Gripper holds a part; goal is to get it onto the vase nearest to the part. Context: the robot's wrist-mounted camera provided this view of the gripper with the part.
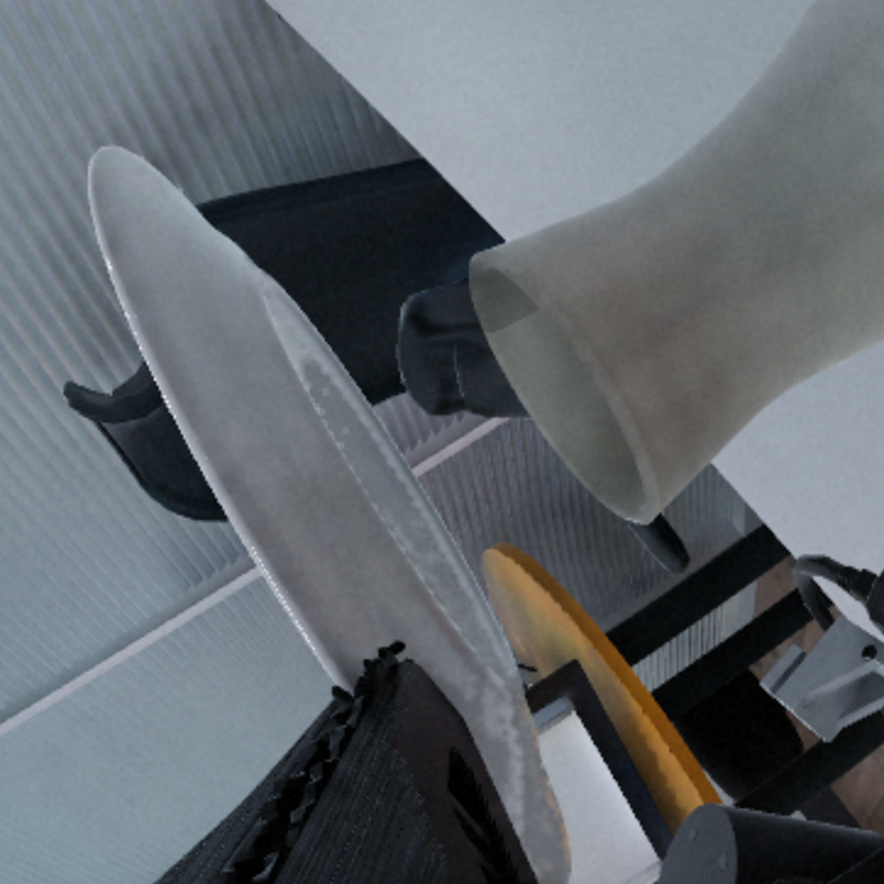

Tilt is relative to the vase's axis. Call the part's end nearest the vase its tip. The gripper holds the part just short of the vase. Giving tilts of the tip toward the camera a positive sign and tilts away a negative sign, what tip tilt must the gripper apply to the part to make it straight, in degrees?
-10.5°
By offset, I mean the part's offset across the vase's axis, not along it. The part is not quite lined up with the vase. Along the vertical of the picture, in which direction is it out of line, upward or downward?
Upward
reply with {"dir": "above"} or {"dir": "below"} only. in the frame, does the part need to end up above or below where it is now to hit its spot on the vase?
{"dir": "below"}
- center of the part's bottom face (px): [394, 481]
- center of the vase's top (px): [555, 392]
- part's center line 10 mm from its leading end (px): [347, 509]
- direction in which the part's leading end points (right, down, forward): [0.84, -0.53, -0.11]
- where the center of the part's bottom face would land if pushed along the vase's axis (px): [546, 382]
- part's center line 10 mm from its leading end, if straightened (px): [347, 510]
